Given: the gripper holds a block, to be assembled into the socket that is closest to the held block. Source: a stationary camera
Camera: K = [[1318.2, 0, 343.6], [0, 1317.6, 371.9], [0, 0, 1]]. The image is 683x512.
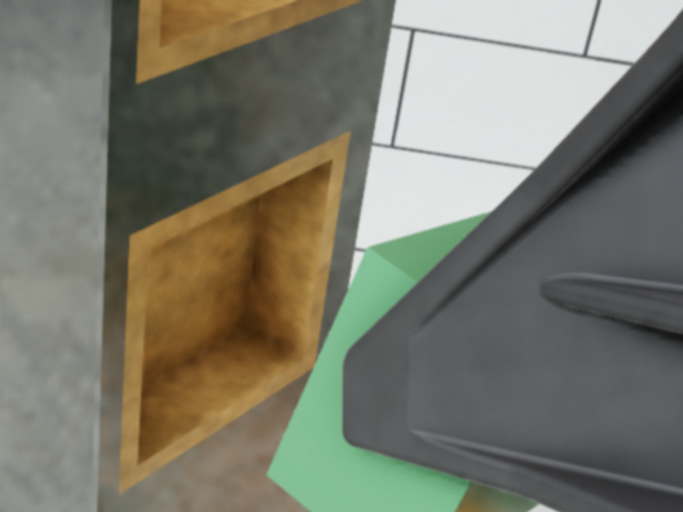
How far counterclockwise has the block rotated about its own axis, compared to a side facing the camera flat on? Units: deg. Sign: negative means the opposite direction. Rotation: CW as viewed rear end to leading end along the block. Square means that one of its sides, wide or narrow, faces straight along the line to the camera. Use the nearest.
29

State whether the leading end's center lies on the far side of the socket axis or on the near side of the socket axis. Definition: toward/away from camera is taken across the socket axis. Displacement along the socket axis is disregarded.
near side

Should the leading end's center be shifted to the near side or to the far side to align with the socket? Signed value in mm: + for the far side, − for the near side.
4.0

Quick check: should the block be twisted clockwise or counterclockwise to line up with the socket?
counterclockwise

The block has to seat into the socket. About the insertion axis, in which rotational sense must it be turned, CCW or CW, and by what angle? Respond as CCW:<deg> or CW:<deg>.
CCW:12

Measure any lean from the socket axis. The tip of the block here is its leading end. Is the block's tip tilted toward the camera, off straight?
Yes.

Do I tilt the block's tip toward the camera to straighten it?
No.

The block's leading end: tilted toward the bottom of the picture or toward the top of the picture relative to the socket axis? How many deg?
6° up
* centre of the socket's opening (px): (235, 311)
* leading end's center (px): (392, 335)
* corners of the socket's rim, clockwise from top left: (148, 249), (332, 158), (303, 359), (137, 465)
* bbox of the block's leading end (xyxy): [265, 204, 511, 475]
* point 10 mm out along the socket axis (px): (285, 340)
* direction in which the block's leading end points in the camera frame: [-0.74, -0.57, 0.36]

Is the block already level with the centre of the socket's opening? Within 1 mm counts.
no
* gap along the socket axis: 26.5 mm
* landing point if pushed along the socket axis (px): (251, 256)
